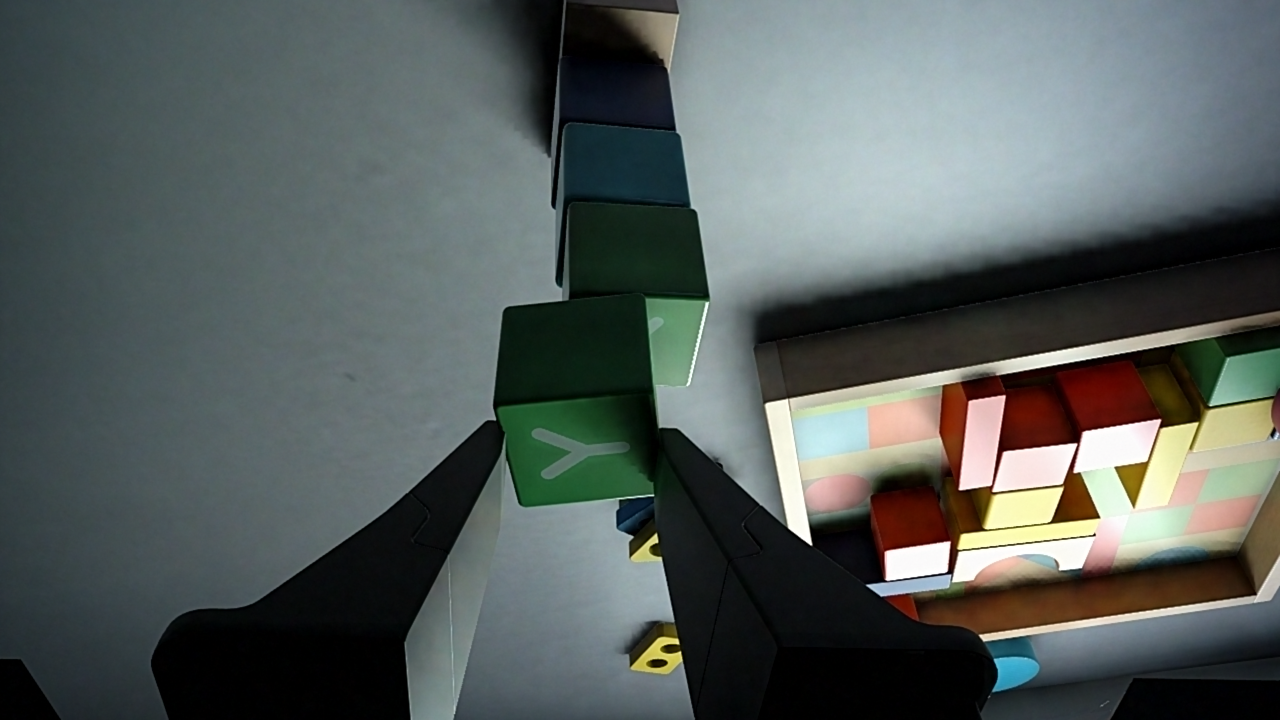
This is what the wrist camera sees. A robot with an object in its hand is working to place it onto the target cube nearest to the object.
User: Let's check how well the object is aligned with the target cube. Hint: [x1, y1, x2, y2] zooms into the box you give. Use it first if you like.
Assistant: [340, 180, 780, 620]
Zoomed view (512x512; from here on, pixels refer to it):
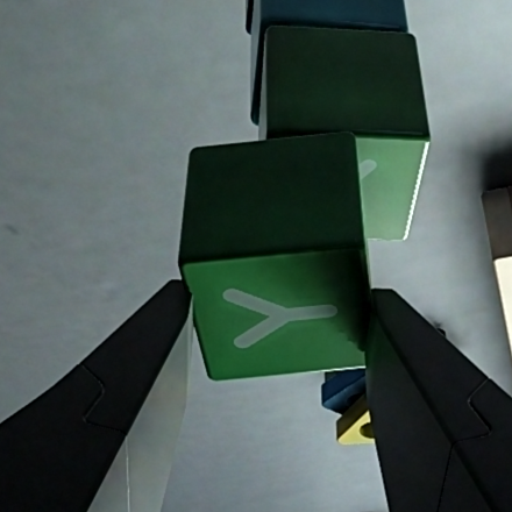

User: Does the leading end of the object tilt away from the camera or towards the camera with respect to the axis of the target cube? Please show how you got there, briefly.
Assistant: If it were straight, the object would be seen about 48° from end-on
It's seen about 40° from end-on
Its back end leans 48 - 40 = 8° towards the camera, so its leading end points away from the camera
Answer: Away

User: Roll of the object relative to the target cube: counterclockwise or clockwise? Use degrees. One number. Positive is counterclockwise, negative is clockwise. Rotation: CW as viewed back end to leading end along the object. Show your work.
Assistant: Across its leading end, its midline runs from (202, 208) to (362, 192)
Matched to the target cube, that would run from (201, 196) to (362, 204)
So it's rolled about 11° counterclockwise
Answer: 11

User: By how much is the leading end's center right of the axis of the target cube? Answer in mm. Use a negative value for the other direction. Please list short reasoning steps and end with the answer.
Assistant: Leading end at (282, 200), target cube at (341, 190)
Gap along the axis ≈ 2.6 mm
Pushed straight on, it lands at (282, 190)
Its miss has a component of 59.8 px left
Scale that way ≈ 5.46 px/mm
Offset = 59.8 / 5.46 = 11.0 mm
Answer: -11.0

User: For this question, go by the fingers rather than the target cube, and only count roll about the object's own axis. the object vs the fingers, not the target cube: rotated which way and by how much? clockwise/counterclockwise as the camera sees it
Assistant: counterclockwise, 11°

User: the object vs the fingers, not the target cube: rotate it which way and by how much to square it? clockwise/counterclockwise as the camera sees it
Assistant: clockwise, 11°

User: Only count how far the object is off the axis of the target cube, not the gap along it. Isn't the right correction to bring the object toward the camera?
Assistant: No

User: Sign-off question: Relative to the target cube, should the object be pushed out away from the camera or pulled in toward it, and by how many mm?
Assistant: Out away from the camera, 0.8 mm
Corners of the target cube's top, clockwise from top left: (266, 129), (434, 136), (408, 244), (257, 239)
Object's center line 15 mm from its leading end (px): (282, 257)
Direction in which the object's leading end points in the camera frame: [-0.05, -0.65, 0.76]
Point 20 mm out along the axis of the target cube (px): (347, 276)
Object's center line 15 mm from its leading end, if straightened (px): (283, 265)
